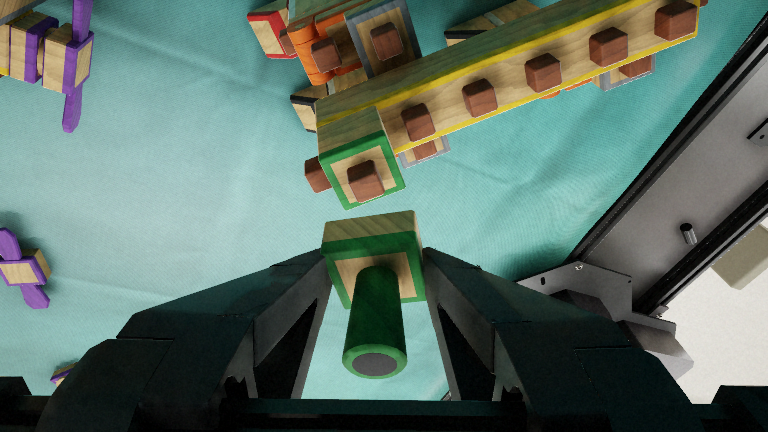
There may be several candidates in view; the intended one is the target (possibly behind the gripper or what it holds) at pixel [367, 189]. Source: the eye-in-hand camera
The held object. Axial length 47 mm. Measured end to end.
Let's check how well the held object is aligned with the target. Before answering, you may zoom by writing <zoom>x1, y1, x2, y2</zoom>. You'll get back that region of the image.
<zoom>240, 100, 500, 360</zoom>
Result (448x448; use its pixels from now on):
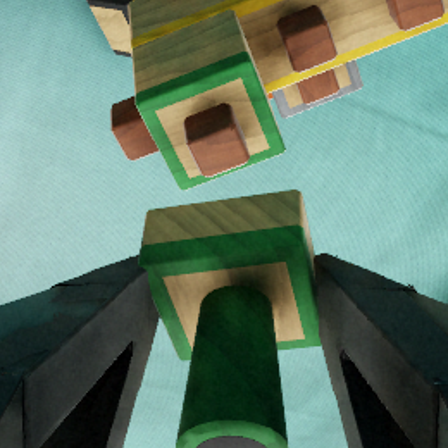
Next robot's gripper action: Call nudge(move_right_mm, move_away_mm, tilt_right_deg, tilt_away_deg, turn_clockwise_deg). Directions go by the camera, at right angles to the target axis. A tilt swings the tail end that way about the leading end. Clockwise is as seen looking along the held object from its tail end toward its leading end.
nudge(0.5, 2.8, 10, -4, -8)
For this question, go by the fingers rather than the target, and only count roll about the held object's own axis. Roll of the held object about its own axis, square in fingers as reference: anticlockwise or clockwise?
anticlockwise
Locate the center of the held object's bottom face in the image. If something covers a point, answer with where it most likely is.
(238, 250)
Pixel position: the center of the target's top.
(219, 154)
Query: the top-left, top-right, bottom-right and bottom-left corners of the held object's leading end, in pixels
(144, 206), (301, 184), (322, 289), (184, 306)
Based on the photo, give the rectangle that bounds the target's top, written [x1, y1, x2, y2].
[186, 125, 251, 181]
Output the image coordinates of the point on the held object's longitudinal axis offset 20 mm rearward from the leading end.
(235, 326)
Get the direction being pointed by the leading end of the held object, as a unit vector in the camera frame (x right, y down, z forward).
[0.01, -0.68, 0.73]
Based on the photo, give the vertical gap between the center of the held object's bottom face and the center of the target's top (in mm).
40.0 mm
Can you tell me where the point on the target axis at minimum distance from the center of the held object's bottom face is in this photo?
(242, 259)
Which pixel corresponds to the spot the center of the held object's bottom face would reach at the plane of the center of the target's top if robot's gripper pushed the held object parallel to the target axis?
(215, 145)
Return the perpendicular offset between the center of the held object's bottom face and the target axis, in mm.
2.8 mm
